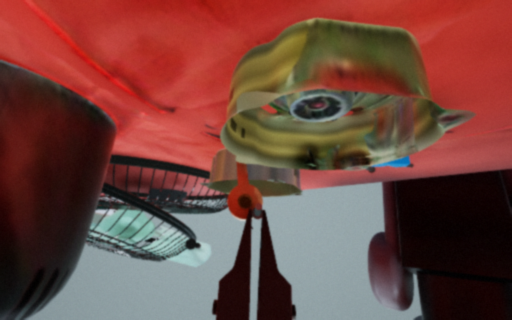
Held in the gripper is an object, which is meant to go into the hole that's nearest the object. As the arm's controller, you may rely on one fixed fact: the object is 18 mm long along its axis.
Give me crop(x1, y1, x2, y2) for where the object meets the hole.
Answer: crop(220, 180, 320, 280)
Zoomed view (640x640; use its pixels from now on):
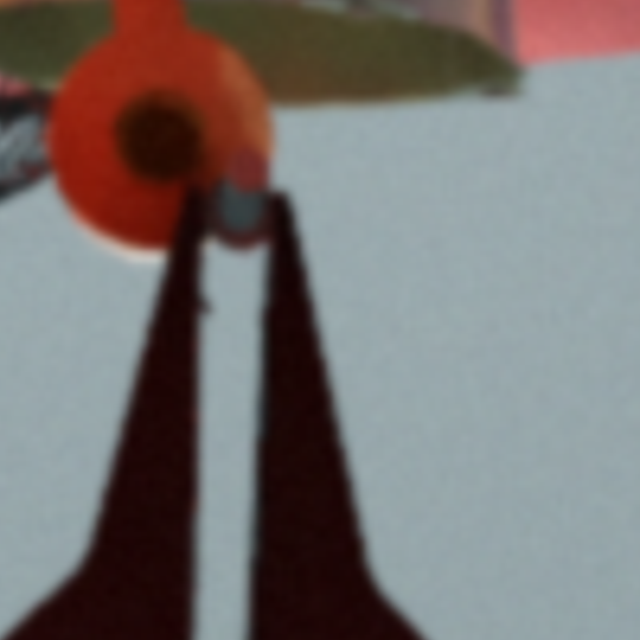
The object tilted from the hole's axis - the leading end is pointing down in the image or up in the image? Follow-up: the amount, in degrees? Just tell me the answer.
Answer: 7 degrees down
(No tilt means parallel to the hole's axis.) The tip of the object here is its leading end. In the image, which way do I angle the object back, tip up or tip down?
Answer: Tip up
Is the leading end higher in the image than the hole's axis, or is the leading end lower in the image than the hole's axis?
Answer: lower
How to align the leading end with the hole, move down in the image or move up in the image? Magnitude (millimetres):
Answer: 6.8 mm up
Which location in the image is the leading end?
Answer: (239, 217)
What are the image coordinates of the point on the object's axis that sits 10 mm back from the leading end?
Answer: (244, 192)
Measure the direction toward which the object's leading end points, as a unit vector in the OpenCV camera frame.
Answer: [-0.03, 0.40, 0.92]
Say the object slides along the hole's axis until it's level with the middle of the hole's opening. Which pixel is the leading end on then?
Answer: (238, 217)
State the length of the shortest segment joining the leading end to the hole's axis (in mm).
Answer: 9.5
